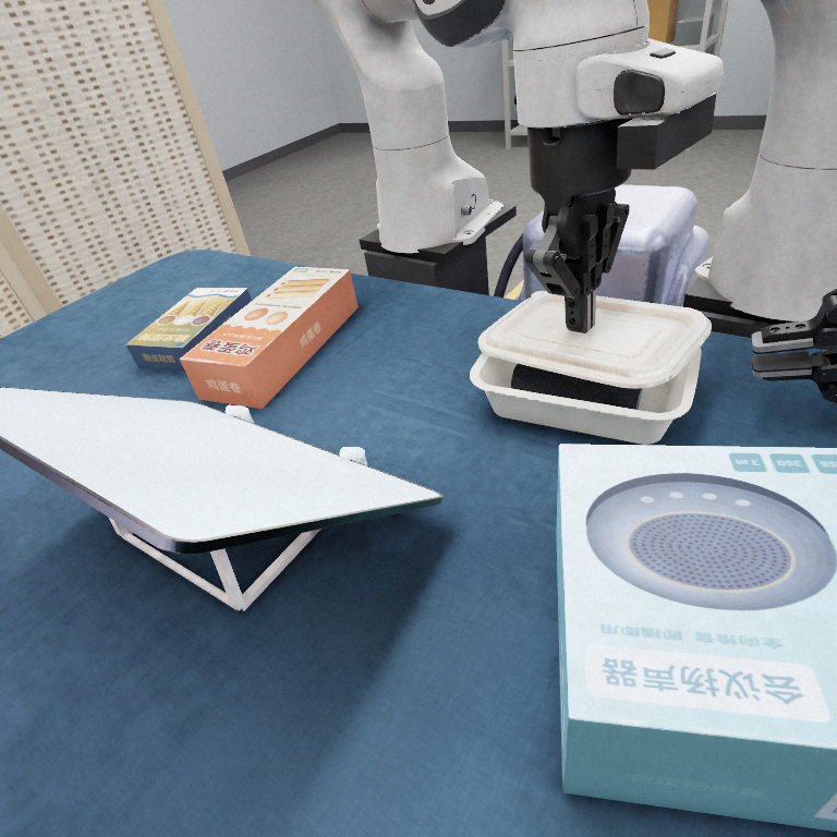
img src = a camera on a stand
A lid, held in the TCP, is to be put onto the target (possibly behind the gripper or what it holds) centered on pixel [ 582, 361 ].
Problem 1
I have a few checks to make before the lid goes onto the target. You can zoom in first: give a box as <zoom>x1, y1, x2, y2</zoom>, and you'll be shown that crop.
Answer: <zoom>350, 150, 810, 610</zoom>
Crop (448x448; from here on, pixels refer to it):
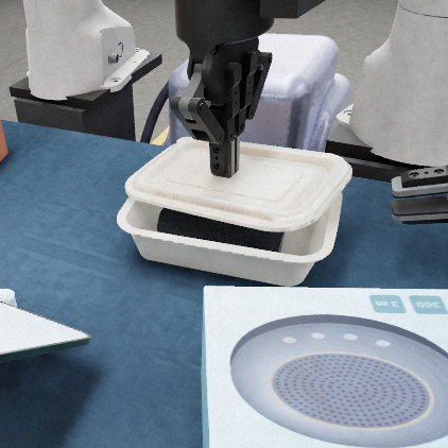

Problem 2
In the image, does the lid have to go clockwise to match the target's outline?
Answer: No.

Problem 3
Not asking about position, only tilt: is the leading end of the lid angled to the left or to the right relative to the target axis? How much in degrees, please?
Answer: 5 degrees right

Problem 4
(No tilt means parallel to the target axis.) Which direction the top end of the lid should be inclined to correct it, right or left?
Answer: It should be inclined to the right.

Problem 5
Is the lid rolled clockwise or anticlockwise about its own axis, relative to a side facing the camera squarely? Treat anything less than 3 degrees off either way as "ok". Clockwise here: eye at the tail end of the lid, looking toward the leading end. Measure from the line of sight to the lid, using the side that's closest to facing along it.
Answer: Clockwise

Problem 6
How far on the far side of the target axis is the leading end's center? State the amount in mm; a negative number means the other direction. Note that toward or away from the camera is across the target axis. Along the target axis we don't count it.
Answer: 28.6

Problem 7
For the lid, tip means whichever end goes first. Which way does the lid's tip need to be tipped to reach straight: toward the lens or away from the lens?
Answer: Away from the lens, by 2°.

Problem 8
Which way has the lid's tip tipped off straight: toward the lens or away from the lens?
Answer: Toward the lens, by 2°.
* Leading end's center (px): (231, 179)
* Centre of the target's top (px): (226, 205)
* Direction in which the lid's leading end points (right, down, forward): [0.21, 0.80, 0.57]
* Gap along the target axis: 9.7 mm
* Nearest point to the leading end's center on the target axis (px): (227, 196)
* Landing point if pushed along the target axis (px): (230, 188)
